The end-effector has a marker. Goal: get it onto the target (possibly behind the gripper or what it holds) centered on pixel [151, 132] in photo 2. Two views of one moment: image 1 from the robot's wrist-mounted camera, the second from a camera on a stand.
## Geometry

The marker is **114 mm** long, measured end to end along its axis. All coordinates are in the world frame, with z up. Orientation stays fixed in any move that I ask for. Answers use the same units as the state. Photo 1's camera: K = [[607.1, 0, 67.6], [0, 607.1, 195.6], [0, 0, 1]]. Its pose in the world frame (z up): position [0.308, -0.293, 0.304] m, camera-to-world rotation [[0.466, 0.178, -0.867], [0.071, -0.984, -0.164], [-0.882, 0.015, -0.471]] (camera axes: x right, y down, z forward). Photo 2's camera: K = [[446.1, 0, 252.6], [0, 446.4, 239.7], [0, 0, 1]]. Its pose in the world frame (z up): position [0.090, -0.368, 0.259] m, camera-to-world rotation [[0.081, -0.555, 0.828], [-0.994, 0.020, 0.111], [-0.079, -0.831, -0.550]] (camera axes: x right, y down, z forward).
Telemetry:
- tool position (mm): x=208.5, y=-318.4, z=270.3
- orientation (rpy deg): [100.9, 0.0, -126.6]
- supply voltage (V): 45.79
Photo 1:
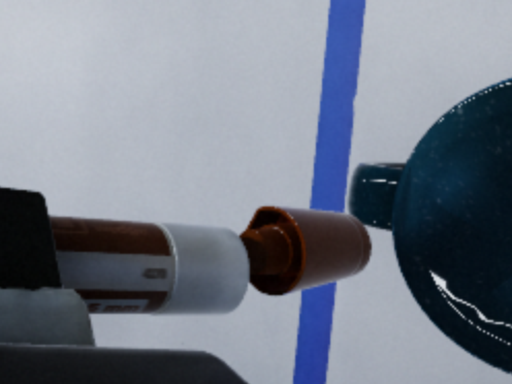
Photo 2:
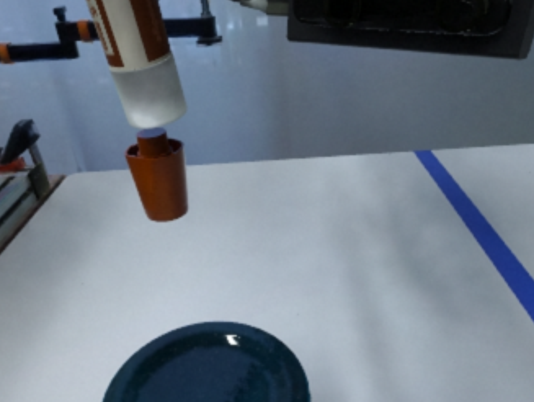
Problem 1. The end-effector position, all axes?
x=208.5, y=-318.4, z=270.3
